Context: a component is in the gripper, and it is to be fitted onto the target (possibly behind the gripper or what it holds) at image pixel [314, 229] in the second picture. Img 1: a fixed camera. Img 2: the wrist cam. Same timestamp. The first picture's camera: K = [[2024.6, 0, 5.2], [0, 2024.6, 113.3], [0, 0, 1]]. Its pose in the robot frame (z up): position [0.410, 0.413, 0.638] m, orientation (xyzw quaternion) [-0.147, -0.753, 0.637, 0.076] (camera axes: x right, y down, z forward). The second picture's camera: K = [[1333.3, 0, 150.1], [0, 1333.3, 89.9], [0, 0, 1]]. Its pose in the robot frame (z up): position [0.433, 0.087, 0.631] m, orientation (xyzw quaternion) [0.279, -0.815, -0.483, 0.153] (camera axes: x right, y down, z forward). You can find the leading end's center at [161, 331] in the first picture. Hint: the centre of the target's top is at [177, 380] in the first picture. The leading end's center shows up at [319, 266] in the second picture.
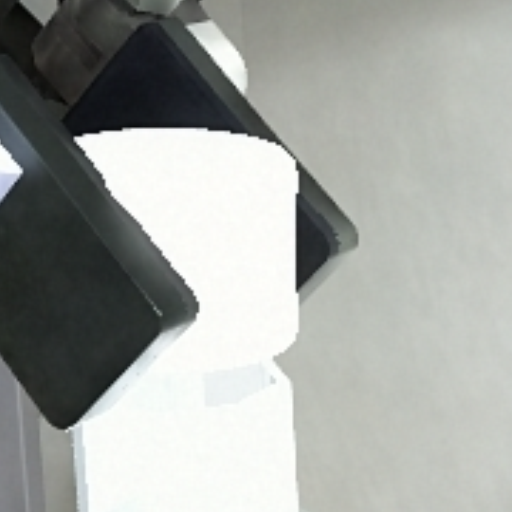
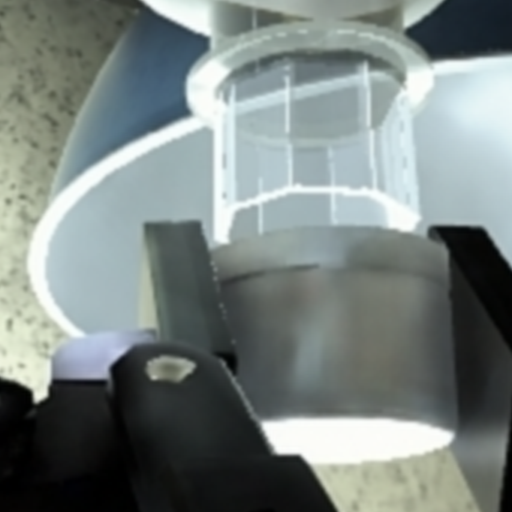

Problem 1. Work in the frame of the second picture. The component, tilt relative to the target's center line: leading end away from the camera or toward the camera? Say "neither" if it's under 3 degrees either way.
toward
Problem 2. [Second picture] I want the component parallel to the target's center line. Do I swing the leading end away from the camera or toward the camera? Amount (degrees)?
away, 4 degrees
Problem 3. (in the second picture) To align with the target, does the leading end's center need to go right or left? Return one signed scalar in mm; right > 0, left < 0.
-0.4
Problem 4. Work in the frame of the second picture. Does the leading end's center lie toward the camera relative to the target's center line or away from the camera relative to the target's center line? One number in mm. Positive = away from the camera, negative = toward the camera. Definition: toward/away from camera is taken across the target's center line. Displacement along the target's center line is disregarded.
-1.9
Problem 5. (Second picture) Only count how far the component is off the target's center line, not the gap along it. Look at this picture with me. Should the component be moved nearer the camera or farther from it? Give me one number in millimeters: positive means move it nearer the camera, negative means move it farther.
-1.9 mm
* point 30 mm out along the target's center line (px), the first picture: [162, 130]
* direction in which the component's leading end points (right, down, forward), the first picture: [0.00, 0.98, 0.19]
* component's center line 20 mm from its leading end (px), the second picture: [329, 429]
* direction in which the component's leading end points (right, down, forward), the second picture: [0.00, -0.90, 0.43]
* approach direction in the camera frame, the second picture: [0.02, -0.87, 0.49]
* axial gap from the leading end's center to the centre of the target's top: 5.7 mm
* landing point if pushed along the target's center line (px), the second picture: [317, 223]
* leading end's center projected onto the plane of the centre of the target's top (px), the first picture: [164, 377]
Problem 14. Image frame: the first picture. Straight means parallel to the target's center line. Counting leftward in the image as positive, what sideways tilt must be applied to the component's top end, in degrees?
4°
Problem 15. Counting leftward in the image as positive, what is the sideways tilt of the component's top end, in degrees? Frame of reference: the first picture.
-4°
